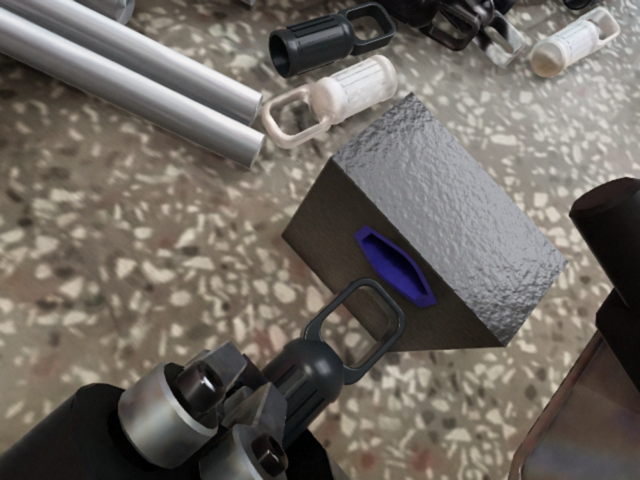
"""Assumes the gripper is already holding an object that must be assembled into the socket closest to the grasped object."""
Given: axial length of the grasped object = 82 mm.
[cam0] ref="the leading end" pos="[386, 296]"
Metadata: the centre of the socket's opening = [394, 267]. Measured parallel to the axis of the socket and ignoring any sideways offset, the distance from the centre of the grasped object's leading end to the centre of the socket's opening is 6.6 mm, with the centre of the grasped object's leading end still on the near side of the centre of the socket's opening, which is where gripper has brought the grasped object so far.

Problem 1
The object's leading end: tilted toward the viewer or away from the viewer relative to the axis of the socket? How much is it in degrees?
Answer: Toward, 4°

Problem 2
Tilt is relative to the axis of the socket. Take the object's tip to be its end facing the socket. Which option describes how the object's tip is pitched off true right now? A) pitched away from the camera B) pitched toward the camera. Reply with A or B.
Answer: B

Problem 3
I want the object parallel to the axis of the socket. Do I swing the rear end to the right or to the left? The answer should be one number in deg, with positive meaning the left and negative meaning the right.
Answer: -2

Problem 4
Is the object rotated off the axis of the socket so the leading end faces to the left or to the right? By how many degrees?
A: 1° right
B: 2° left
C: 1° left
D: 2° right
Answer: D

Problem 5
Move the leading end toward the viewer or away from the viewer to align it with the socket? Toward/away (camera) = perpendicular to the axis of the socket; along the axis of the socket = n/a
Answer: Toward

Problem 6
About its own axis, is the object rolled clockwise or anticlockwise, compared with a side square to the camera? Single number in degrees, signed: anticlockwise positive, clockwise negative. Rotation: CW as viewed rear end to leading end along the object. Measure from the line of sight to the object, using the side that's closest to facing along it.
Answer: -11
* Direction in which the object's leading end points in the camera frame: [0.72, -0.62, 0.30]
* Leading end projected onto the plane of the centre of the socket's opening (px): [396, 286]
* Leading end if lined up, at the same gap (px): [383, 278]
